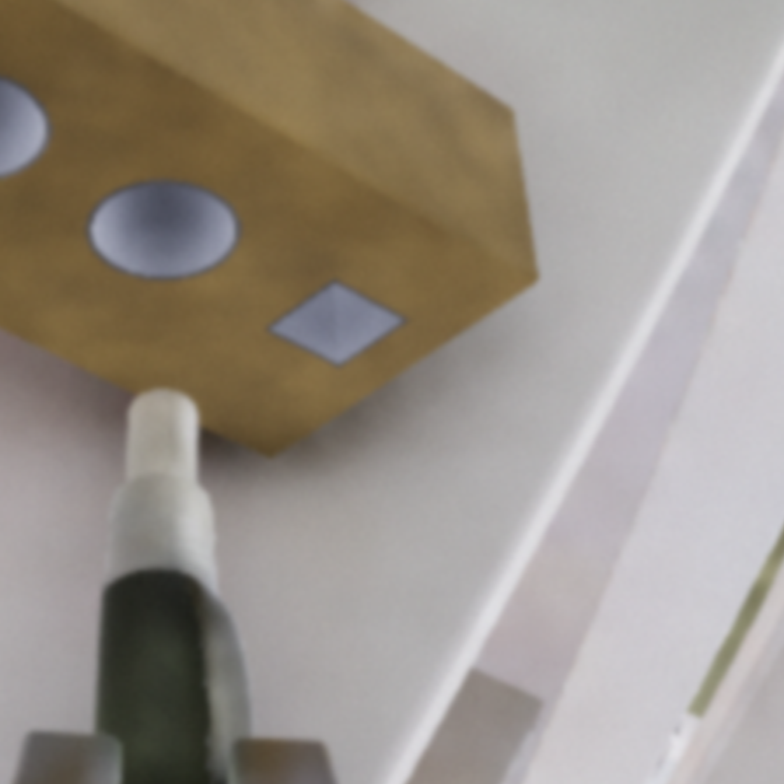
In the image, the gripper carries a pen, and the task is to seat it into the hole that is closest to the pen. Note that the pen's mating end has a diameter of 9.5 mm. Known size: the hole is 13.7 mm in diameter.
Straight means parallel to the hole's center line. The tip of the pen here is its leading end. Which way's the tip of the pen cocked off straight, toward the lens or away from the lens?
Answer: Away
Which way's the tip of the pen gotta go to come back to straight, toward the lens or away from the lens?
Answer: Toward
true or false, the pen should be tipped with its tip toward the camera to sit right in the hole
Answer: true
